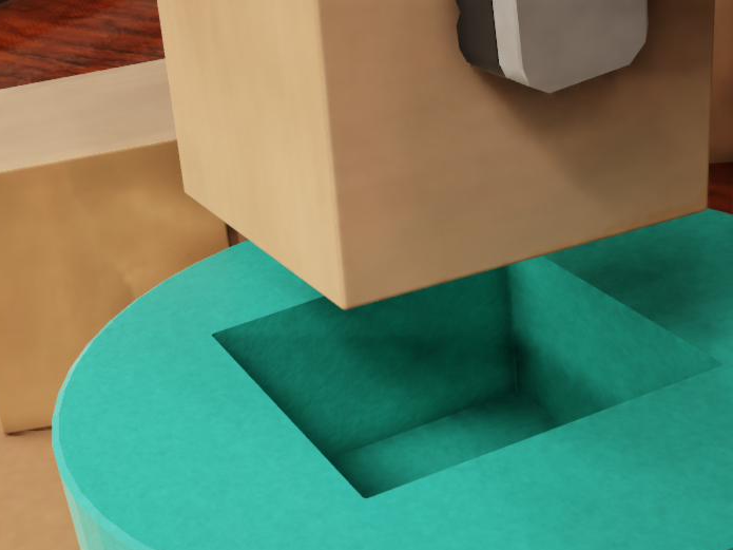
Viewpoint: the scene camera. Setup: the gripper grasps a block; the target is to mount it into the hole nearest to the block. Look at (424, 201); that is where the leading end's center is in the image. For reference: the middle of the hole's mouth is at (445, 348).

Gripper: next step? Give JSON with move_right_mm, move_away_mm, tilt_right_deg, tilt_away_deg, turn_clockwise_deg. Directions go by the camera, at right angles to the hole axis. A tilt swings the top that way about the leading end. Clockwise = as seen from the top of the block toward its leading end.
{"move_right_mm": 0.9, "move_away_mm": 0.2, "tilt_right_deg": -3, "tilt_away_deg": -3, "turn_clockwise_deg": 1}
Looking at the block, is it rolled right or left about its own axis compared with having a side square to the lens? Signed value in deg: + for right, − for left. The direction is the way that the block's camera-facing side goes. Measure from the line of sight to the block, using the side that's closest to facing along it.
+28
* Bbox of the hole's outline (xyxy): [210, 234, 725, 499]
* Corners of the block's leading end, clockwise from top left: (183, 193), (484, 120), (709, 211), (343, 312)
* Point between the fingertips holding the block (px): (408, 29)
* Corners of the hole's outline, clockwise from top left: (210, 334), (506, 234), (725, 364), (364, 499)
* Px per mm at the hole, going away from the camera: 2.9
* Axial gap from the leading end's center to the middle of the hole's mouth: 26 mm
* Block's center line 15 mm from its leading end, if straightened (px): (415, 110)
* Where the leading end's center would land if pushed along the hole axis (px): (440, 349)
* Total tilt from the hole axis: 4°
